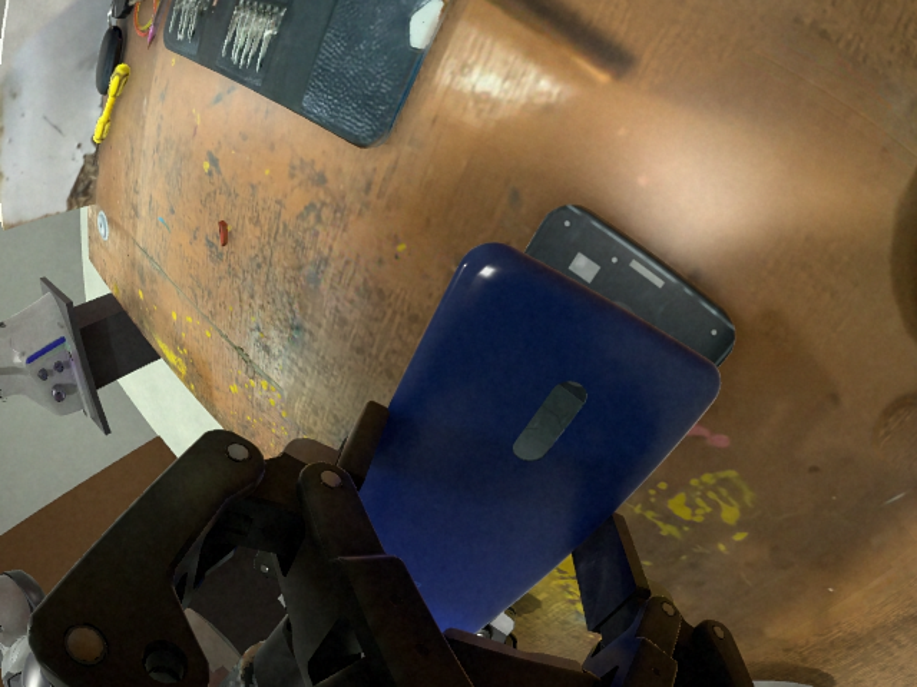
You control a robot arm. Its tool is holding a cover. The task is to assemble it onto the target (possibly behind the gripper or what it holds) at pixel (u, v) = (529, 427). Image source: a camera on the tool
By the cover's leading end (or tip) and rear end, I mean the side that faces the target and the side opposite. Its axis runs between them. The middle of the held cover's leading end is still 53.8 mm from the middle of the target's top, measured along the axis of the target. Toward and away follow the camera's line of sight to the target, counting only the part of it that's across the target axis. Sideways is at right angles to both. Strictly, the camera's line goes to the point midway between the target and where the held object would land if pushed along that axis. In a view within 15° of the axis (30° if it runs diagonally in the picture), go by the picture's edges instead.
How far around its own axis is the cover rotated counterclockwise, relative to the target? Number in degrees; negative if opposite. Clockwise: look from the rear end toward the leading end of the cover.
1.5

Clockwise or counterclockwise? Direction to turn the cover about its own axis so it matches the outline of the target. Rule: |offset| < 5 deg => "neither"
neither

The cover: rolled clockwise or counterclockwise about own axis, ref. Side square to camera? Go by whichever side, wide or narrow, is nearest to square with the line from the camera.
clockwise

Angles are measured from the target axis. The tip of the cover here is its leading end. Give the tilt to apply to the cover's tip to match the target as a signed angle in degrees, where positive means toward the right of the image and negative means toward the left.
+19.4°

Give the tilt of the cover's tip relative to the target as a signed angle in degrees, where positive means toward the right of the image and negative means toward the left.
-19.4°

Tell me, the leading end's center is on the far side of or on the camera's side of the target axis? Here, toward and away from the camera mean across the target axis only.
far side

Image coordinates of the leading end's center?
x=468, y=517

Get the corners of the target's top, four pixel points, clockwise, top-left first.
x=557, y=191, x=749, y=334, x=505, y=565, x=389, y=475

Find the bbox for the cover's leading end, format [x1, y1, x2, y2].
[305, 228, 731, 640]

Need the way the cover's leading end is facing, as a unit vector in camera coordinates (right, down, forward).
[0.12, -0.43, 0.89]

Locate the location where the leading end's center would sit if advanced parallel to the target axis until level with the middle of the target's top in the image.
x=524, y=433
